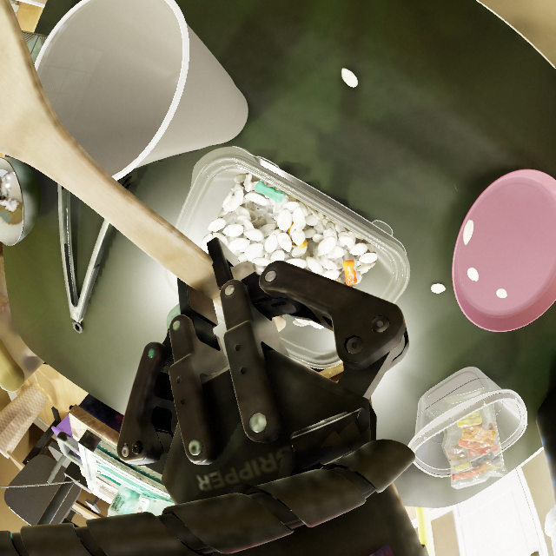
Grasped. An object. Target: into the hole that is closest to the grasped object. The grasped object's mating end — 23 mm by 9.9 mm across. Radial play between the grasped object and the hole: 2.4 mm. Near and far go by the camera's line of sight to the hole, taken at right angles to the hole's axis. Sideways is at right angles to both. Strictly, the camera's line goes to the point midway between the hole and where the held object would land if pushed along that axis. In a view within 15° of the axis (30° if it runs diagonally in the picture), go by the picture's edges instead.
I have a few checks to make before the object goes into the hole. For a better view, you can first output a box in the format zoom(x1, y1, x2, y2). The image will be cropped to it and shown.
zoom(230, 280, 370, 420)
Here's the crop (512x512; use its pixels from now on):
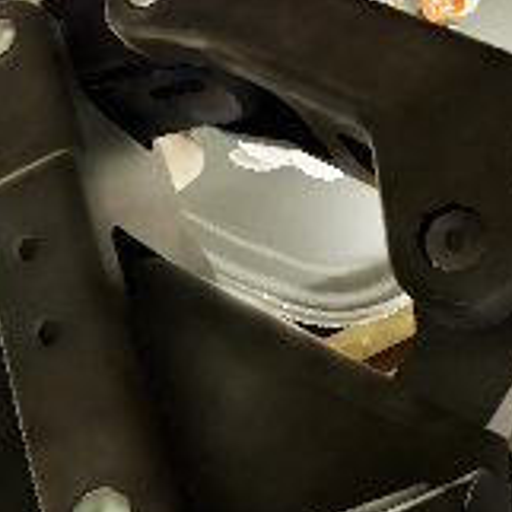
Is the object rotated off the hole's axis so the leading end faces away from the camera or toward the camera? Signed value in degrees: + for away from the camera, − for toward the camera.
+23
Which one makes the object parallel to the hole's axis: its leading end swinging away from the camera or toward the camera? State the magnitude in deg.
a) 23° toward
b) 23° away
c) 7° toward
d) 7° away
a
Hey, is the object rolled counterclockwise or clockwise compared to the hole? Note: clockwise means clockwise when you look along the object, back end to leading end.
Counterclockwise
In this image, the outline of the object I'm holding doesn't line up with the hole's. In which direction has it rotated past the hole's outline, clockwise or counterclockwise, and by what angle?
Counterclockwise, 12°.
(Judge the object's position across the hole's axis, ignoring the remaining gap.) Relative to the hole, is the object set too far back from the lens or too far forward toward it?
Too far back from the lens, 4.7 mm.
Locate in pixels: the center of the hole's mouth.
[377, 353]
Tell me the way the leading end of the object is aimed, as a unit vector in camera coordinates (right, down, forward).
[0.34, 0.38, 0.86]
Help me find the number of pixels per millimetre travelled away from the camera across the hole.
2.8
